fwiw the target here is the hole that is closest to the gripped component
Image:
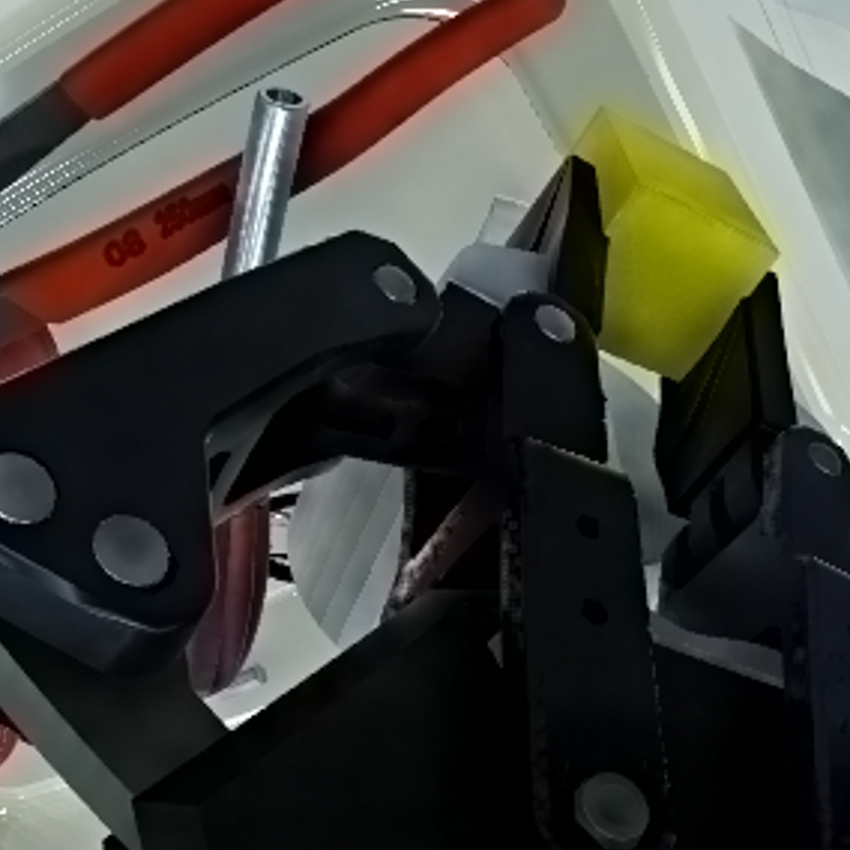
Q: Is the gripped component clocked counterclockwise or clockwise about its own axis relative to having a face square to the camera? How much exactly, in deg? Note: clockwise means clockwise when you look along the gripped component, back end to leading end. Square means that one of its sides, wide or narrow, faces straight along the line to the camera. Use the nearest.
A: counterclockwise, 29°
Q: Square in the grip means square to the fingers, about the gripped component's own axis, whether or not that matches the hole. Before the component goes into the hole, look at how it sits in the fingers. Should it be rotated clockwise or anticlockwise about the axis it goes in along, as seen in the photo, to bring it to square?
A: It should be rotated clockwise.
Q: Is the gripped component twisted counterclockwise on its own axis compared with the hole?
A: yes
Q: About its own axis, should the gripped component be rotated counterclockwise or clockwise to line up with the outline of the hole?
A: clockwise
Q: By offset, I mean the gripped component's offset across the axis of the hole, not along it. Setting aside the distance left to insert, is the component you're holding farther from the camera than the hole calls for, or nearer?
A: Farther
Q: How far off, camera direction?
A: 8 mm too far from the camera.
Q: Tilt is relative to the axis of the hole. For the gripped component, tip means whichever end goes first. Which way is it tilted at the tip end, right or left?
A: left
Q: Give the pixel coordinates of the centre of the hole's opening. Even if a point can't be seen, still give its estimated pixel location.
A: [540, 422]
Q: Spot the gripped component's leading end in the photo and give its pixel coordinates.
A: [595, 307]
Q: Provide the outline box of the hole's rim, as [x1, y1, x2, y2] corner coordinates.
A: [460, 347, 627, 503]
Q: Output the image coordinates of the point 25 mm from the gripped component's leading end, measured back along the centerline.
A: [688, 177]
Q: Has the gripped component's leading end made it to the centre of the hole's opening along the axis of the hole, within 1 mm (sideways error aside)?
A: no
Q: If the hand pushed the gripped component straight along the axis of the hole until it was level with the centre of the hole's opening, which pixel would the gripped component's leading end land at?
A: [546, 397]
